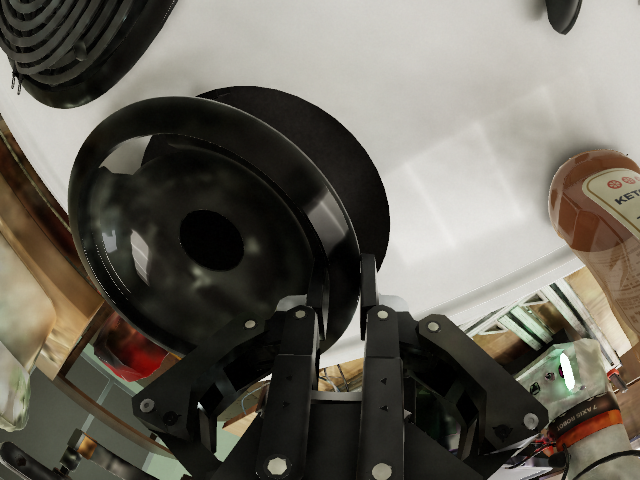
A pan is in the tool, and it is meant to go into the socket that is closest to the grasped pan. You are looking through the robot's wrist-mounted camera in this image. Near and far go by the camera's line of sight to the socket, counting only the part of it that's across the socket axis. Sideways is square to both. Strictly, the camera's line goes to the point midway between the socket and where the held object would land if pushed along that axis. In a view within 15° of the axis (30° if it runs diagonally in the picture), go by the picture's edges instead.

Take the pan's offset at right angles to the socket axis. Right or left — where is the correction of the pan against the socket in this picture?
Right
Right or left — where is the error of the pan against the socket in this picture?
Left
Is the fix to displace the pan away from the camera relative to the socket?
No
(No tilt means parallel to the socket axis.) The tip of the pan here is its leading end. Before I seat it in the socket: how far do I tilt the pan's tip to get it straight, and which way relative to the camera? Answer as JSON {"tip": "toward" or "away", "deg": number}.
{"tip": "toward", "deg": 4}
